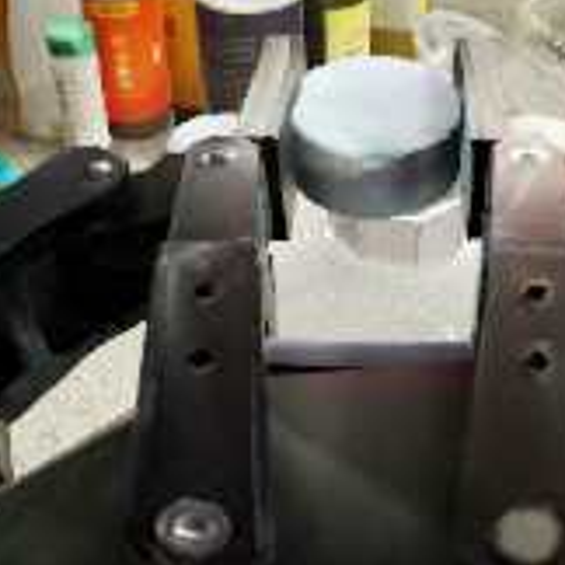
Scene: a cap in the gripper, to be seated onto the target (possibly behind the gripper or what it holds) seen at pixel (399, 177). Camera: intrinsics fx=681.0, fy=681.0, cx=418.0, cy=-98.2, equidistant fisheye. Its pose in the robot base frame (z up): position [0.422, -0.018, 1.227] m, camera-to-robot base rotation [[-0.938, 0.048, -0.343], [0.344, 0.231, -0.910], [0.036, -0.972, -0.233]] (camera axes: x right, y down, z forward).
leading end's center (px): (374, 161)
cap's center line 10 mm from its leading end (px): (373, 119)
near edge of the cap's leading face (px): (371, 221)
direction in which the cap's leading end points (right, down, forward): [-0.03, 0.95, 0.31]
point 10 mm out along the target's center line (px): (401, 133)
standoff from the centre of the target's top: 2 mm
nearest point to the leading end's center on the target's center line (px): (400, 168)
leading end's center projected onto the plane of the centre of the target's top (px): (374, 170)

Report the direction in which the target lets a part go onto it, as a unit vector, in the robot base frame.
[0.00, 0.00, -1.00]

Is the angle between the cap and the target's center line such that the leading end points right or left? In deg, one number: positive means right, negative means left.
0

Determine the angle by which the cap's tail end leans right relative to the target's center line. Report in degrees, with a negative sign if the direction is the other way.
0

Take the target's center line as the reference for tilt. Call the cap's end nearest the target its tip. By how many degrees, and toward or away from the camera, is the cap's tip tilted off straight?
5 degrees, away from the camera.

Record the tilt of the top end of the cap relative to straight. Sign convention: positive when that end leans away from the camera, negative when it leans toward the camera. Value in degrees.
-5°

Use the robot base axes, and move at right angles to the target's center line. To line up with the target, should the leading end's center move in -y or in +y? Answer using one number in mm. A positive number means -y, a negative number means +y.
-3

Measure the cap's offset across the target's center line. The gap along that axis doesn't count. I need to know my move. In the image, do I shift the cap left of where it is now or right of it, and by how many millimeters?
Right of it, 5 mm

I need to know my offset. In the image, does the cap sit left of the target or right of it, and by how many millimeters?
Left of it, 5 mm

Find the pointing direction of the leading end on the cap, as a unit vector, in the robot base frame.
[-0.03, -0.08, -1.00]
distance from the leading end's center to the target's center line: 5 mm
